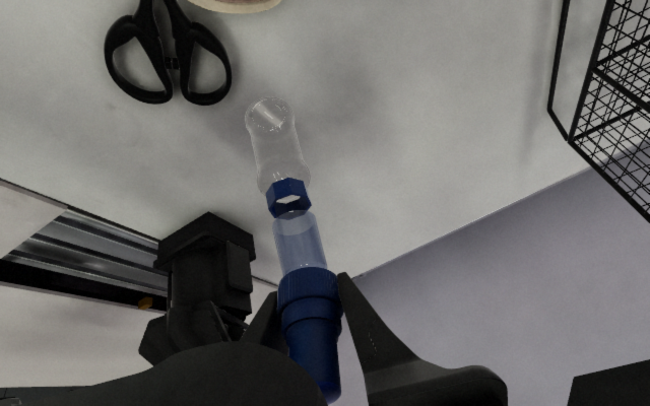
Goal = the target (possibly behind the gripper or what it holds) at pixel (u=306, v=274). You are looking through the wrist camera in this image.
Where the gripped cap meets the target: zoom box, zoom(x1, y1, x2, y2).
zoom(220, 200, 410, 390)
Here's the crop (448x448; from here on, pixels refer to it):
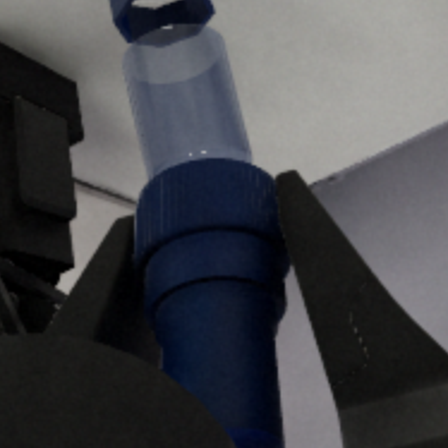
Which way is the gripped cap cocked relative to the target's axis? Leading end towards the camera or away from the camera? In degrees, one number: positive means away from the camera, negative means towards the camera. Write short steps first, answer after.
If it were straight, the gripped cap would be seen about 68° from end-on
It's seen about 53° from end-on
Its rear end leans 68 - 53 = 15° towards the camera, so its leading end points away from the camera
Answer: +15
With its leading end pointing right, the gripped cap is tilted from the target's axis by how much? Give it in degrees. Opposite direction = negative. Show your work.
Leading end at [210, 205]
30 mm back along its center line: [219, 362]
If it were straight, that would be at [249, 373]
The difference has a component of 26.6 px left
At about 6.25 px/mm, that's 26.6 / 6.25 = 4.3 mm
Its rear end leans asin(4.3 / 30) = 8° that way, so its leading end points right
Answer: +8
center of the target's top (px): [202, 175]
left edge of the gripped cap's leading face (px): [137, 215]
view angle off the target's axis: 66°
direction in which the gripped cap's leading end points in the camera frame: [-0.08, -0.62, 0.78]
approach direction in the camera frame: [-0.25, -0.77, 0.58]
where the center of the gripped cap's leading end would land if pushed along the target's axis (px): [204, 179]
